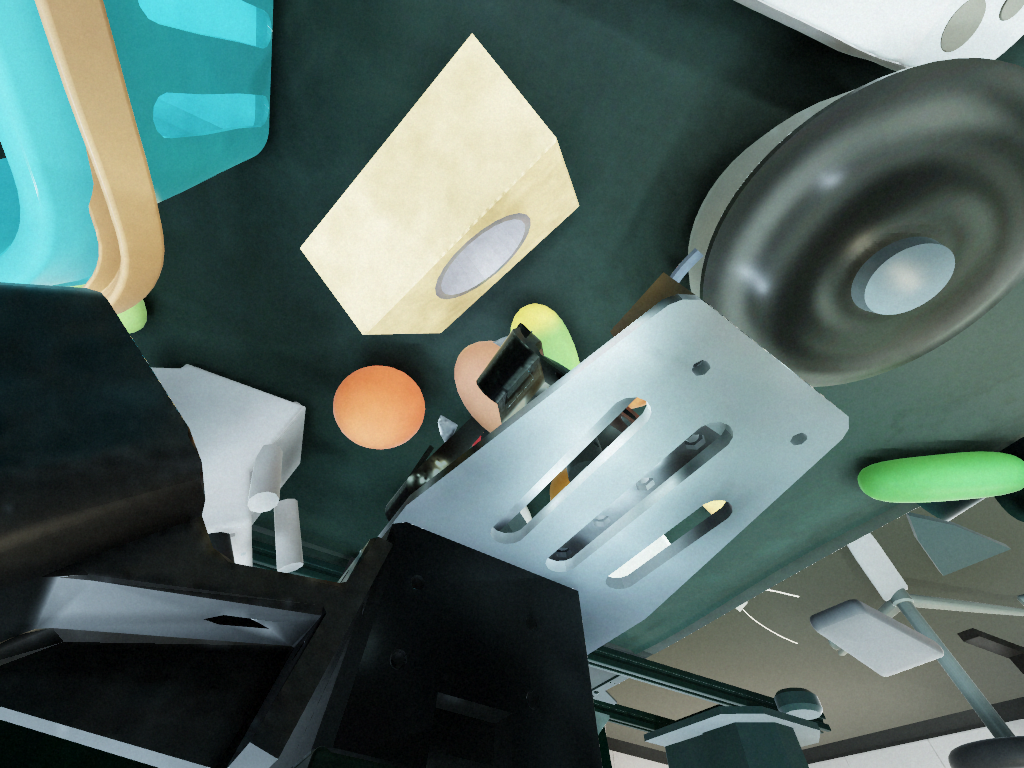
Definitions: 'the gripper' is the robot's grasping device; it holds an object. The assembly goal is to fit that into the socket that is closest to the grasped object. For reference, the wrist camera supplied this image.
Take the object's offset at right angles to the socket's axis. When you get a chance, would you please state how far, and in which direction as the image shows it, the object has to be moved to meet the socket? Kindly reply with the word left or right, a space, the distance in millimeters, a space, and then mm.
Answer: right 33 mm
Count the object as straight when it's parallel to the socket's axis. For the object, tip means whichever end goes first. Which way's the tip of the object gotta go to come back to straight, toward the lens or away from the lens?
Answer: Toward
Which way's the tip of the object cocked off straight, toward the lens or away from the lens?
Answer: Away
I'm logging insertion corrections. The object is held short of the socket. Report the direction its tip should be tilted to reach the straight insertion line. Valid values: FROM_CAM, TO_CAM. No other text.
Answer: TO_CAM
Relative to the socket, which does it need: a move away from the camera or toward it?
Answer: toward
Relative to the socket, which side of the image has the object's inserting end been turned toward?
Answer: Left
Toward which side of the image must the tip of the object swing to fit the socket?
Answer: Right
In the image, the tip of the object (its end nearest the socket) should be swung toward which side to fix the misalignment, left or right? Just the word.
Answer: right
